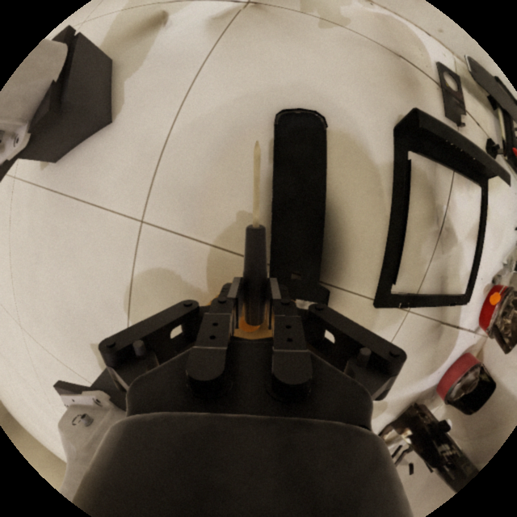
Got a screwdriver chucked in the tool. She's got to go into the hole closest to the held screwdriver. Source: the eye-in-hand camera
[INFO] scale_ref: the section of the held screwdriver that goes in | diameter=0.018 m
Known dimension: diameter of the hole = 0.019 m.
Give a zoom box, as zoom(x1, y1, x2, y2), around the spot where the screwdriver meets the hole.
zoom(220, 260, 320, 360)
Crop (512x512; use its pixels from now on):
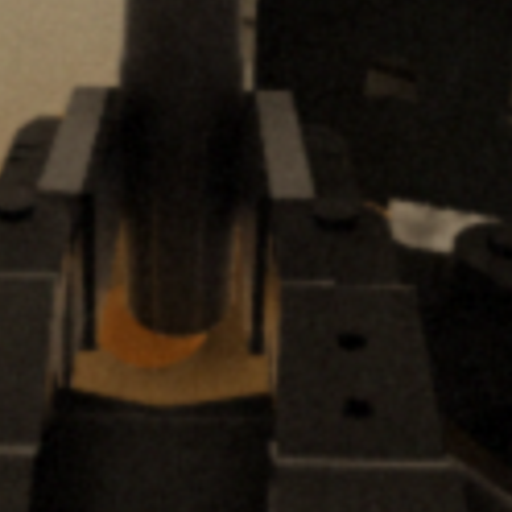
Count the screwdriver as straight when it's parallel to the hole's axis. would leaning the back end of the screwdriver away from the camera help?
no
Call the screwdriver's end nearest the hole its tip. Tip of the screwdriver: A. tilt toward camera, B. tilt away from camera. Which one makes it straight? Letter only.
B
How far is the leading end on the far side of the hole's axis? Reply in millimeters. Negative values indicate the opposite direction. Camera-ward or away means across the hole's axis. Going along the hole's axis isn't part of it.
0.4
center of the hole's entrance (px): [150, 321]
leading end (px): [178, 309]
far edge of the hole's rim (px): [152, 278]
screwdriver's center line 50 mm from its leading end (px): [182, 48]
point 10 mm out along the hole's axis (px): [151, 283]
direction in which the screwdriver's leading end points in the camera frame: [-0.02, 0.89, 0.46]
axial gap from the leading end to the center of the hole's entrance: 2.8 mm
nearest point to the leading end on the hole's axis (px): [150, 311]
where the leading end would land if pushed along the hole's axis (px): [178, 320]
